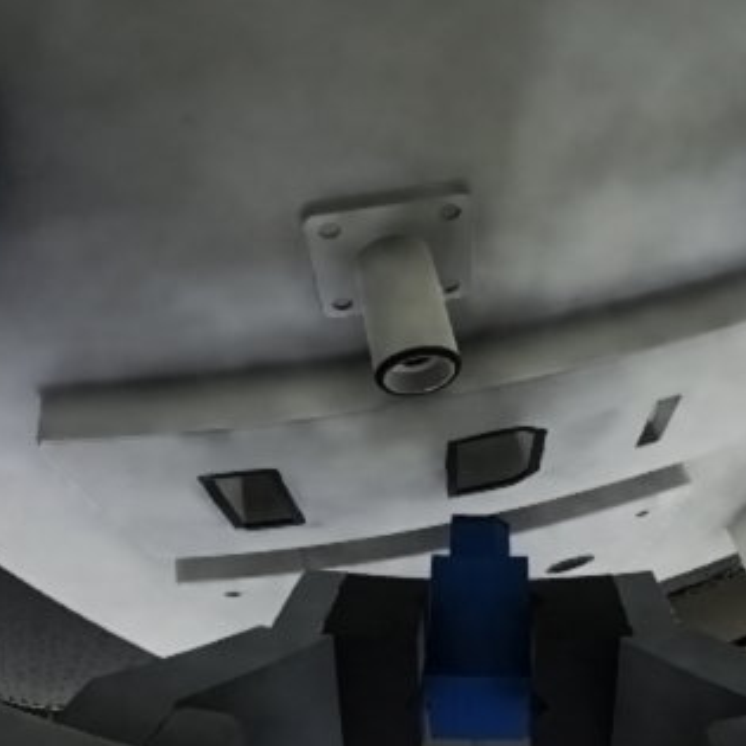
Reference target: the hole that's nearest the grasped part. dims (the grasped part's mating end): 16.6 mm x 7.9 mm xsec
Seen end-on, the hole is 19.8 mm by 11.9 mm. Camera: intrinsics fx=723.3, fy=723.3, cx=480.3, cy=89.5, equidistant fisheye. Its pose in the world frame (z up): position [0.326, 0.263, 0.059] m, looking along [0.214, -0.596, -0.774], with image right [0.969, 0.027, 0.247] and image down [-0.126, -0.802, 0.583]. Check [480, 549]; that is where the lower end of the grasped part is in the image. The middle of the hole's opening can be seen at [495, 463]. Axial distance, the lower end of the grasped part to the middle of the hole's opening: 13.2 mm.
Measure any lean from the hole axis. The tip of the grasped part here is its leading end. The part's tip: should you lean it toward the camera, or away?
toward

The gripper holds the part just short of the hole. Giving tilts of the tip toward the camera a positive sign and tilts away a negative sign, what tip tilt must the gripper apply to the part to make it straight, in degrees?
+21.7°

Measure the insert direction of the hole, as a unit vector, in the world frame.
[0.00, 0.00, -1.00]

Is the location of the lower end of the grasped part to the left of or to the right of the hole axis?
Left

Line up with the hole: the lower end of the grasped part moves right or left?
Right

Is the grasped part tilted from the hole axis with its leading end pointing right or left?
Right

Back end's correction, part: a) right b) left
a

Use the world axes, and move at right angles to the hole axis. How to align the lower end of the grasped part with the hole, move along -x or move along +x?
+x

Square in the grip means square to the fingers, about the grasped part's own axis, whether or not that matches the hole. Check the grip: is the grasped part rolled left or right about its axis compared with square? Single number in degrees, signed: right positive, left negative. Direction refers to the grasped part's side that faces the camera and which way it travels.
+0.5

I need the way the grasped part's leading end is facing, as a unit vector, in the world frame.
[0.25, -0.33, -0.91]

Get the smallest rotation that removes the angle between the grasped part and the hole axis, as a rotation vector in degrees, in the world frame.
[20, 15, 0]
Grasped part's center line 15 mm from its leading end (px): [479, 635]
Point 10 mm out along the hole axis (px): [513, 520]
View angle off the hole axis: 67.6°
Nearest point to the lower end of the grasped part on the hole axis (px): [519, 539]
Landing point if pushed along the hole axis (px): [459, 471]
